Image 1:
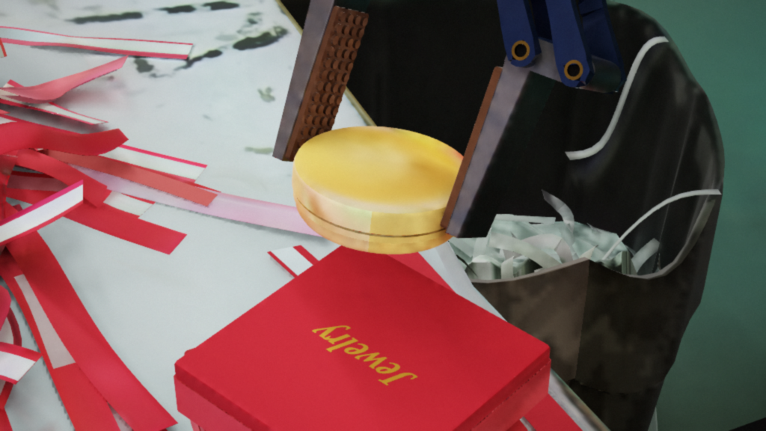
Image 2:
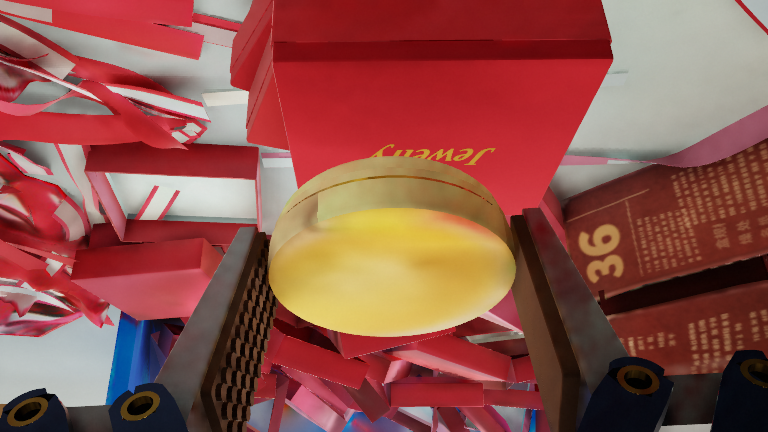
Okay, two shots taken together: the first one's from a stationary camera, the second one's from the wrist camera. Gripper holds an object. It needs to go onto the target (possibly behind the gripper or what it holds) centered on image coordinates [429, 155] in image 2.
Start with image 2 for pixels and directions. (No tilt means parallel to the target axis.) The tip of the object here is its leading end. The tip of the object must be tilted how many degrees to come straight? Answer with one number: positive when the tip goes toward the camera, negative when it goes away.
+10°
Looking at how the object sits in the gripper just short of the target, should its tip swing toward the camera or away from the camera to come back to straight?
Its tip should swing 10° toward the camera.
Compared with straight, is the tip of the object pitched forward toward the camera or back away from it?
The tip is pitched back away from the camera.
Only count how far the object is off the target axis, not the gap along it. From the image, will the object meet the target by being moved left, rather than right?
No
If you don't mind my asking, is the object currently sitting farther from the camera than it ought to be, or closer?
closer
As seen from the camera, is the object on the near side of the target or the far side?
near
